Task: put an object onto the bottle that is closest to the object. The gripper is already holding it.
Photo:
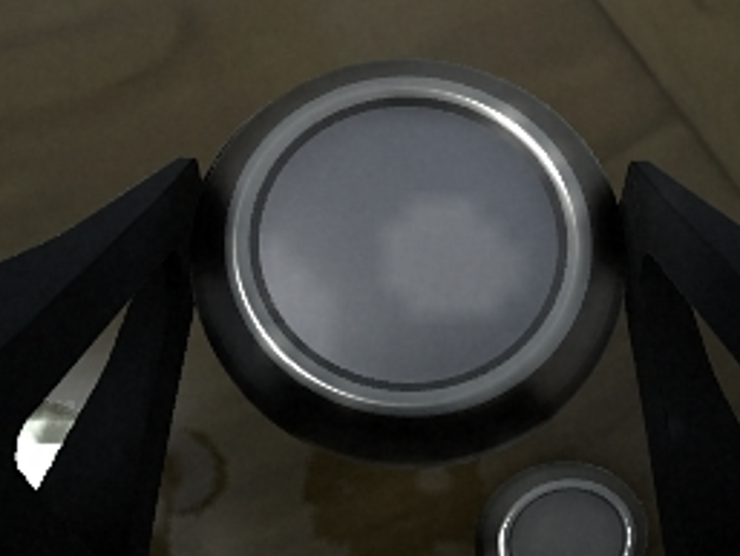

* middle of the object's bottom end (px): (408, 259)
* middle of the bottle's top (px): (379, 237)
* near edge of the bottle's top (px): (378, 429)
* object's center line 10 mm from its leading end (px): (408, 241)
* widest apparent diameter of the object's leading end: 424 px
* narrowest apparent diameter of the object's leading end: 391 px
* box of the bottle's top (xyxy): [186, 69, 572, 428]
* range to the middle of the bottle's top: 11.8 cm
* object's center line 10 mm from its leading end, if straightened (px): (409, 241)
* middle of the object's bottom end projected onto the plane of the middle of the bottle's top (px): (408, 260)

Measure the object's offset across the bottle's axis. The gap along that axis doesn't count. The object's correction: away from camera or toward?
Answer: Away from the camera.

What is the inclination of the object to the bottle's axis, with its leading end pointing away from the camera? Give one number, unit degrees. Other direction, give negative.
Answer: 0
